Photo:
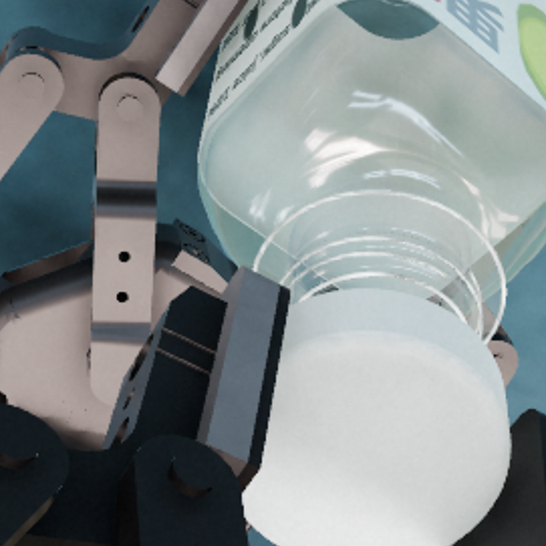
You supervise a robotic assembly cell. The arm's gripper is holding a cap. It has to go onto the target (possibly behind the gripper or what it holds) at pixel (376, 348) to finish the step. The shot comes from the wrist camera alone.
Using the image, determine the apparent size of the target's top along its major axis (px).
194 px
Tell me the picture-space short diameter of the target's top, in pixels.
145 px
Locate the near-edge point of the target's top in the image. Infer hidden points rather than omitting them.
(380, 271)
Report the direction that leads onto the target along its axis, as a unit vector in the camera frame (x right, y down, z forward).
[-0.01, -0.67, 0.74]
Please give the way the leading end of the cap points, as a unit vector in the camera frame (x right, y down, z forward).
[-0.06, -0.54, 0.84]
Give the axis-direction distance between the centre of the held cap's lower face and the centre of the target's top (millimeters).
35.9 mm
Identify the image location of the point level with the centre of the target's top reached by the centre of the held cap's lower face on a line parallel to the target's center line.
(373, 252)
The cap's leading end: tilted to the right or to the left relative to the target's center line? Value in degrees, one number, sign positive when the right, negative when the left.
-2
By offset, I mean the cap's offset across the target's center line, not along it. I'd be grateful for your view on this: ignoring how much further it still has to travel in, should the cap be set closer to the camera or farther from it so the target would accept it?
farther
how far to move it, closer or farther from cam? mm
farther, 20.1 mm
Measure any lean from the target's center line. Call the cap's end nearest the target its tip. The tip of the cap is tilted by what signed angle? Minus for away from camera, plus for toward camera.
-10°
